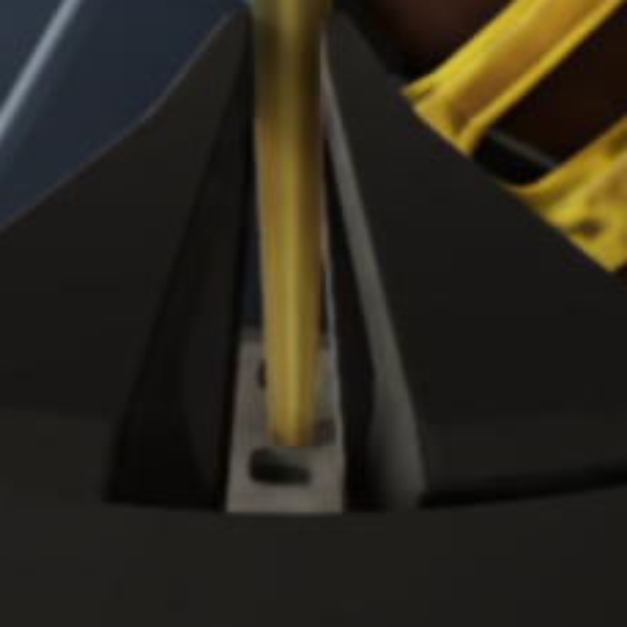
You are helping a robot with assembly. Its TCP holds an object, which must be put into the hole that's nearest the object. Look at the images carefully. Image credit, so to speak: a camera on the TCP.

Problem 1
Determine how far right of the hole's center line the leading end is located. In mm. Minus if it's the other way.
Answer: 0.2
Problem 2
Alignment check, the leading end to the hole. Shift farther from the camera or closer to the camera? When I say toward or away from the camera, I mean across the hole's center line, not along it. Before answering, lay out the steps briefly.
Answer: Leading end at [291, 437], hole at [282, 466]
Gap along the axis ≈ 2.1 mm
Pushed straight in, it lands at [290, 440]
Its miss has a component of 26.3 px farther from the camera
Scale that way ≈ 3.6 px/mm
Offset = 26.3 / 3.6 = 7.3 mm
Answer: Closer
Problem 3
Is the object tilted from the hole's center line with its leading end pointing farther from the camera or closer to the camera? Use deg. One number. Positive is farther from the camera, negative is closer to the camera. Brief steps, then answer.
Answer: Leading end at [291, 437]
50 mm back along its center line: [290, 335]
If it were straight, that would be at [317, 328]
The difference has a component of 11.3 px closer to the camera
At about 4.17 px/mm, that's 11.3 / 4.17 = 2.7 mm
Its back end leans asin(2.7 / 50) = 3° that way, so its leading end points farther from the camera
Answer: 3
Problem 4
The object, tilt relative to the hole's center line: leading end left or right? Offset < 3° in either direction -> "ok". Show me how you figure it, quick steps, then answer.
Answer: Leading end at [291, 437]
50 mm back along its center line: [290, 335]
If it were straight, that would be at [317, 328]
The difference has a component of 25.5 px left
At about 5.25 px/mm, that's 25.5 / 5.25 = 4.9 mm
Its back end leans asin(4.9 / 50) = 6° that way, so its leading end points right
Answer: Right
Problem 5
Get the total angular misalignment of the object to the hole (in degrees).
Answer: 6
